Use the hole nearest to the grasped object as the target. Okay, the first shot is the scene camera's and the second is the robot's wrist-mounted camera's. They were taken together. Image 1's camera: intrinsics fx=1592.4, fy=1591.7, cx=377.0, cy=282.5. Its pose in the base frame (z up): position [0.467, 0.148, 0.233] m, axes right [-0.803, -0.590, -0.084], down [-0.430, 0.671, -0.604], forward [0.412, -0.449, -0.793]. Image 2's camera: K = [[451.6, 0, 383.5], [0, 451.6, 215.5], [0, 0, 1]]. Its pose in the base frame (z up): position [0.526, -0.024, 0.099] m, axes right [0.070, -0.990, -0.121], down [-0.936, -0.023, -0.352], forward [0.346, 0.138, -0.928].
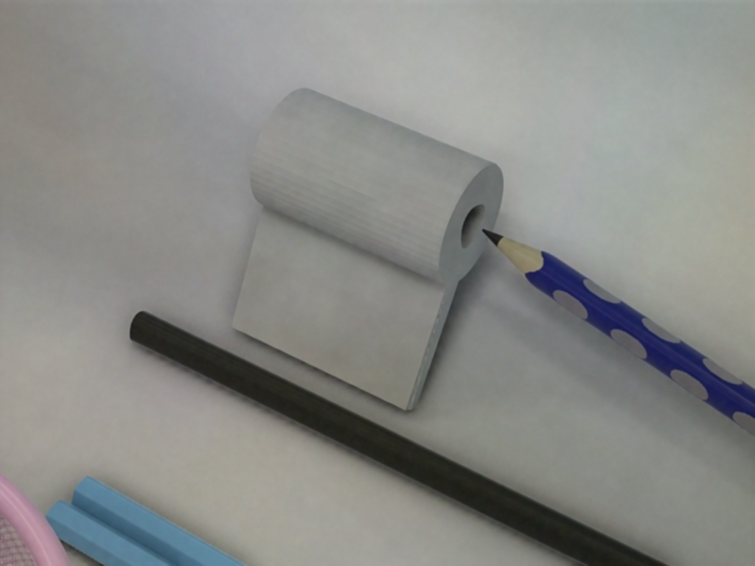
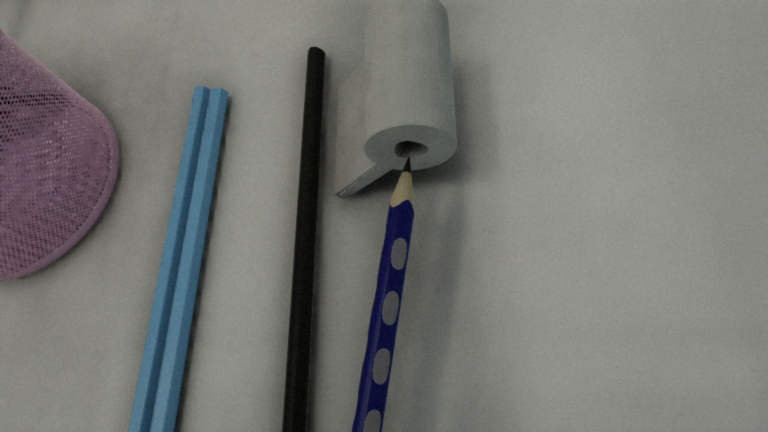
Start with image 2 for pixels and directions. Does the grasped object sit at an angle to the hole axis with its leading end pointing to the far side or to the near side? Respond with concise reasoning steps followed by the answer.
If it were straight, the grasped object would be seen about 62° from end-on
It's seen about 66° from end-on
Its rear end leans 66 - 62 = 4° to the far side, so its leading end points to the near side
Answer: near side
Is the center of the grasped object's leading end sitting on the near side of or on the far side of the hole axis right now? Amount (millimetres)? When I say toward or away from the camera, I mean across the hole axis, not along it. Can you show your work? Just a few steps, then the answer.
Image 2: leading end at [409, 157], hole at [410, 149]
Image 1: leading end at [482, 229], hole at [471, 225]
Let g be the gap along the axis, d the offset away from image 2's camera, and s the offset to the right in image 2
s ≈ -0.3 mm
In image 2 it looks 2.1 mm out along the axis: 0.87 g + 0.49 d = 2.1
In image 1 it looks 0.0 mm across the axis (down is positive): 0.61 d - 0.79 s = 0.0
Solving: g = 2.6 mm, d = -0.4 mm
Answer: 0.4 mm to the near side
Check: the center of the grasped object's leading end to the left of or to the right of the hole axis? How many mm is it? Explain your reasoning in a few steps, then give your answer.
Leading end at [409, 157], hole at [410, 149]
Gap along the axis ≈ 2.6 mm
Pushed straight in, it lands at [408, 149]
Its miss has a component of 1.1 px left
Scale that way ≈ 3.57 px/mm
Offset = 1.1 / 3.57 = 0.3 mm
Answer: 0.3 mm left
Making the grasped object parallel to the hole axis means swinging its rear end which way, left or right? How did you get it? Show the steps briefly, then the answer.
Leading end at [409, 157]
50 mm back along its center line: [379, 341]
If it were straight, that would be at [414, 343]
The difference has a component of 34.9 px left
At about 4.11 px/mm, that's 34.9 / 4.11 = 8.5 mm
Its rear end leans asin(8.5 / 50) = 10° that way, so its leading end points right
Answer: right
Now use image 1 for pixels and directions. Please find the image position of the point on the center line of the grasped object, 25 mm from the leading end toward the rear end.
[583, 297]
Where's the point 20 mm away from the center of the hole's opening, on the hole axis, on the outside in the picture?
[561, 262]
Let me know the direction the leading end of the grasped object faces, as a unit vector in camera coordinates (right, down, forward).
[-0.74, -0.53, 0.41]
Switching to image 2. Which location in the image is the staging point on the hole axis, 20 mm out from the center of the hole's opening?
[411, 216]
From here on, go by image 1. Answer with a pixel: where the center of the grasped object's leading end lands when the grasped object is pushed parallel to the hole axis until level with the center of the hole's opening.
[471, 225]
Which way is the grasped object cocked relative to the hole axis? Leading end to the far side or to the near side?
far side
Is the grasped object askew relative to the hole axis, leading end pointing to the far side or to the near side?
far side
